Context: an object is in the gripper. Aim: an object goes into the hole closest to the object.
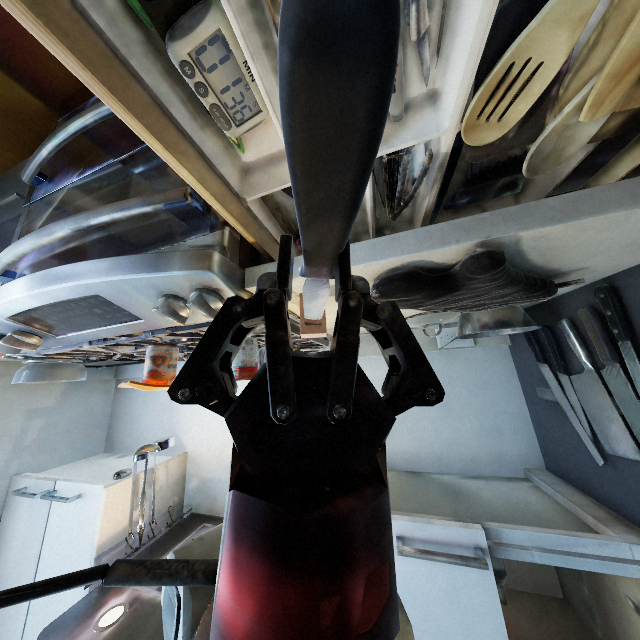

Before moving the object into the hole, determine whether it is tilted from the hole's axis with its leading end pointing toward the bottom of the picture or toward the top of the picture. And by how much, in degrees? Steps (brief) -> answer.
Leading end at (313, 319)
50 mm back along its center line: (313, 310)
If it were straight, that would be at (313, 309)
The difference has a component of 0.5 px toward the bottom of the picture
At about 0.72 px/mm, that's 0.5 / 0.72 = 0.7 mm
Its back end leans asin(0.7 / 50) = 1° that way, so its leading end points toward the top of the picture
So: Up, 1 deg

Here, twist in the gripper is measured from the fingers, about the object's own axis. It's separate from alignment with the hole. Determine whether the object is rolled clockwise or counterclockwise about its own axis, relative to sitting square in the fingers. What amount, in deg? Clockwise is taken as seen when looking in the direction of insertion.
Clockwise, 2 deg

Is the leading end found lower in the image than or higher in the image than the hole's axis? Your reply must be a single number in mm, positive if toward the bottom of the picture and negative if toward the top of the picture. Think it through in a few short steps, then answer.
Leading end at (313, 319), hole at (312, 323)
Gap along the axis ≈ 52.3 mm
Pushed straight in, it lands at (313, 326)
Its miss has a component of 2.9 px toward the bottom of the picture
Scale that way ≈ 0.53 px/mm
Offset = 2.9 / 0.53 = 5.5 mm
So: 5.5

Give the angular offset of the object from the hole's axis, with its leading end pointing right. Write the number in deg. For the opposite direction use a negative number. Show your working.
Leading end at (313, 319)
50 mm back along its center line: (313, 310)
If it were straight, that would be at (313, 309)
The difference has a component of 0.4 px right
At about 0.75 px/mm, that's 0.4 / 0.75 = 0.5 mm
Its back end leans asin(0.5 / 50) = 1° that way, so its leading end points left
So: -1

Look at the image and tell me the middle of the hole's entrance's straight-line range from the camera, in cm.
36.7 cm

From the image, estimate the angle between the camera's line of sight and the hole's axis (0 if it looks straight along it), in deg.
14 deg

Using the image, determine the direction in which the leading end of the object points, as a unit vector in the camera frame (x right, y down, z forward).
[-0.05, 0.24, 0.97]
